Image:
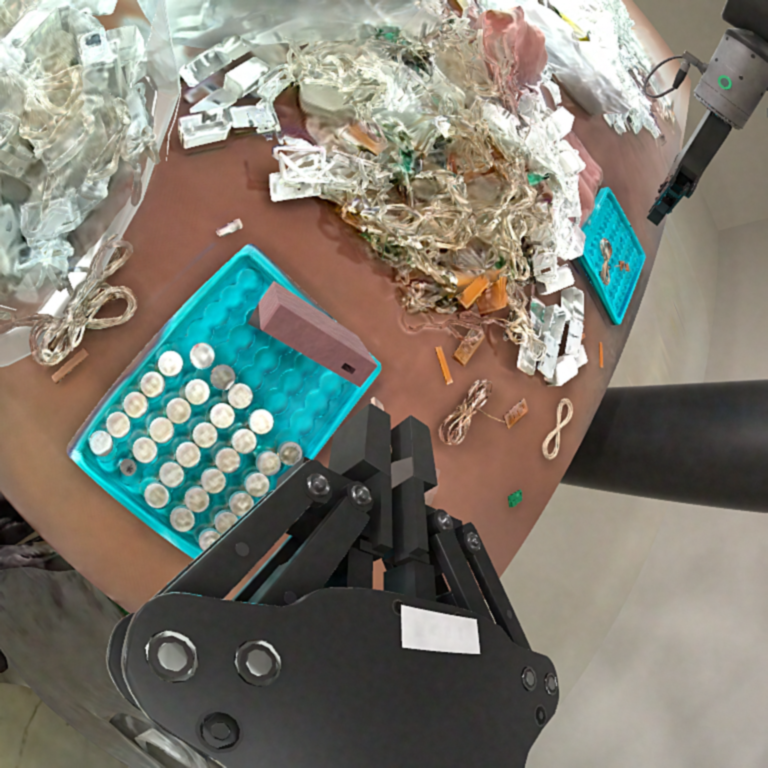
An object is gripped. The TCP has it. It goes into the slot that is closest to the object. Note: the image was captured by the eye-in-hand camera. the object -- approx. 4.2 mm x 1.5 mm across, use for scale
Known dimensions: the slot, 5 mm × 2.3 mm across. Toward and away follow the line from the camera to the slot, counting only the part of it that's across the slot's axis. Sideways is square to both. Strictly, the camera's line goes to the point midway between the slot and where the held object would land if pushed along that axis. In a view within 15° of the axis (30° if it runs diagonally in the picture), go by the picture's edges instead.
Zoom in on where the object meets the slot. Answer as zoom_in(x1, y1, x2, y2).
zoom_in(300, 340, 400, 440)
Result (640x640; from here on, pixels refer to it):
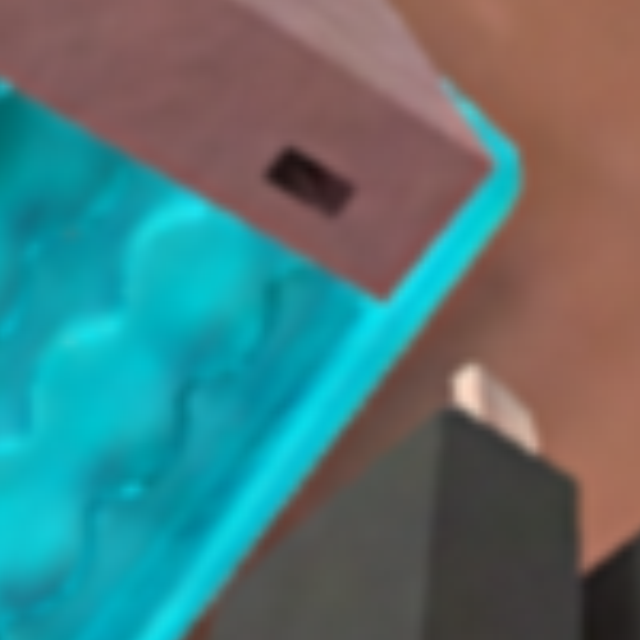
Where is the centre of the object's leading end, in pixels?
x=491, y=395
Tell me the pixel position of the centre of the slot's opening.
x=310, y=183
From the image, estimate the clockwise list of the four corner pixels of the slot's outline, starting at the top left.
x=287, y=144, x=359, y=188, x=333, y=220, x=261, y=177
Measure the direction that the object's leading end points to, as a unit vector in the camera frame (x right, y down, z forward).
[-0.12, -0.53, 0.84]
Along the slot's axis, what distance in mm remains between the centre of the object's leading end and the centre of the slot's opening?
20.0 mm
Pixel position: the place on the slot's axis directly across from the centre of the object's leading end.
x=415, y=382
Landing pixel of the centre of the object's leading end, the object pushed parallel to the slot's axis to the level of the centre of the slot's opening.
x=377, y=196
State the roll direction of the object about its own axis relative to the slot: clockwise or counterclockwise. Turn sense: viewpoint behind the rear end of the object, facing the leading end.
Clockwise
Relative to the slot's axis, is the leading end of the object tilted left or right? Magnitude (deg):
Can't tell exactly from this view: somewhere between 21° left and 16° right. A closer look or another angle would help.
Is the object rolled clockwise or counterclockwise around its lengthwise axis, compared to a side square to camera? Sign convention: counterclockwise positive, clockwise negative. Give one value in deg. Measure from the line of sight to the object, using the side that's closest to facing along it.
31
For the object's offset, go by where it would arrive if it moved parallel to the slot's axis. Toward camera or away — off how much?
2.7 mm away from the camera.
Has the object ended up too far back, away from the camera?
Yes
